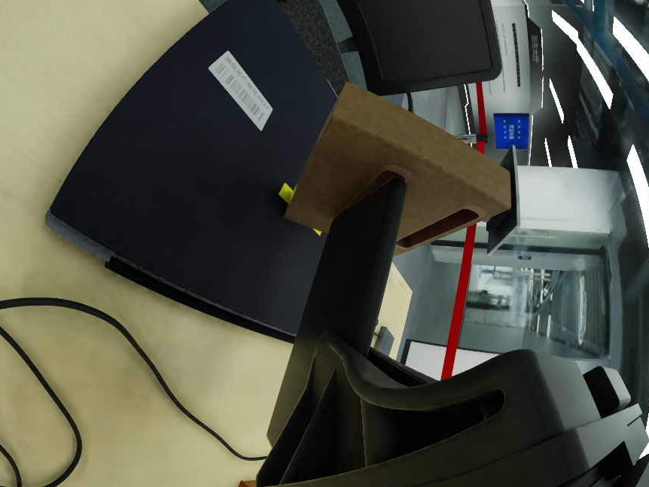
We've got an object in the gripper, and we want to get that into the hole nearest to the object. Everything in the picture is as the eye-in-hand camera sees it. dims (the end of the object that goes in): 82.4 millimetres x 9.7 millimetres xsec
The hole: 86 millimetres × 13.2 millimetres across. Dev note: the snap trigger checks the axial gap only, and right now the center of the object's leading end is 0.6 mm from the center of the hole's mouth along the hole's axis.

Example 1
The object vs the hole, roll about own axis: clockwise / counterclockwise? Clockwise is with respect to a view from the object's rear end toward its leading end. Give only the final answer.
clockwise
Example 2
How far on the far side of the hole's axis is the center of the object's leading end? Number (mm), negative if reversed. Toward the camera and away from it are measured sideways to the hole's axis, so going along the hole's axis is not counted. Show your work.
Leading end at (364, 202), hole at (363, 203)
Gap along the axis ≈ 0.6 mm
Pushed straight in, it lands at (364, 201)
Its miss has a component of 2.2 px closer to the camera
Scale that way ≈ 0.74 px/mm
Offset = 2.2 / 0.74 = 3.0 mm
So: -3.0
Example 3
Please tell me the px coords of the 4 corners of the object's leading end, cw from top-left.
(333, 217), (396, 173), (409, 181), (343, 221)
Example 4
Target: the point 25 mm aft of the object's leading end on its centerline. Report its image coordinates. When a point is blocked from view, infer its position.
(354, 239)
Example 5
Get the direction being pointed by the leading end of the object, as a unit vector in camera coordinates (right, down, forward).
[0.27, -0.90, 0.35]
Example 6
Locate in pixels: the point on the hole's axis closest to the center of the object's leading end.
(363, 204)
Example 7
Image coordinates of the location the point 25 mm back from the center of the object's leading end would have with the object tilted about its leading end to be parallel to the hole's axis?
(354, 239)
